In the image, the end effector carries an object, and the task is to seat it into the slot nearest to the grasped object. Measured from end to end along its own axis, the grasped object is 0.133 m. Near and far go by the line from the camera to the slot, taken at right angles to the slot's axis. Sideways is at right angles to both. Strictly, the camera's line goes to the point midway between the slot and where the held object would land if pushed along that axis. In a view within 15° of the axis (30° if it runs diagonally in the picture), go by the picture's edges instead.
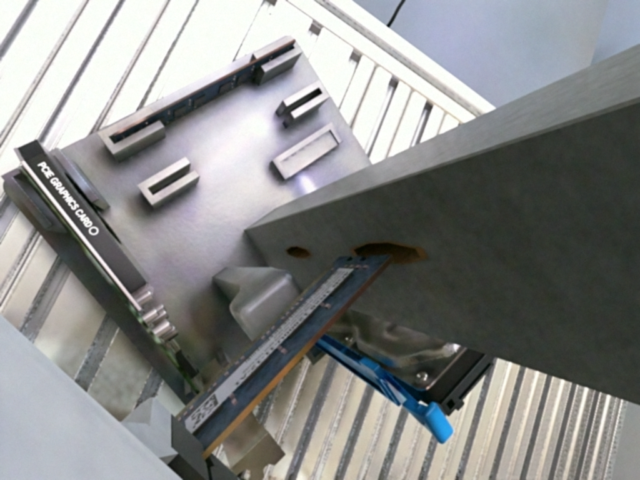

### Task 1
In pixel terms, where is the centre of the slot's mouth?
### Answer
(381, 252)

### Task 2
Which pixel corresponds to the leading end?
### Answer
(363, 257)

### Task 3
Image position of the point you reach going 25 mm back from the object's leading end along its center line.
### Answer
(302, 319)

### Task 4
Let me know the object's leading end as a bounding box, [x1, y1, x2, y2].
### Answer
[339, 254, 395, 259]

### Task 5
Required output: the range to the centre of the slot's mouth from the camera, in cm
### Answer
10.5 cm

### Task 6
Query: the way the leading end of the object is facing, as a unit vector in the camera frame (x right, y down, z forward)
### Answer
[0.69, -0.64, 0.34]

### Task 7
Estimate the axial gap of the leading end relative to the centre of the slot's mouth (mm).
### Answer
4.3

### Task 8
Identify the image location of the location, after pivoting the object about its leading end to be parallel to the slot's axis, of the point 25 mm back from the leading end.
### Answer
(296, 312)

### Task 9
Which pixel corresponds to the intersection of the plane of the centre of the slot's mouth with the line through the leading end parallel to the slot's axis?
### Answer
(374, 248)

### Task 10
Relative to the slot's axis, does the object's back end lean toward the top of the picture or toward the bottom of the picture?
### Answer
Down

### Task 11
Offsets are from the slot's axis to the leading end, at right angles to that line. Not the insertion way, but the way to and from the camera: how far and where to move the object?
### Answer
2.4 mm closer to the camera

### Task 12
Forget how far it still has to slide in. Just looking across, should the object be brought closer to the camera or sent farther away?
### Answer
closer
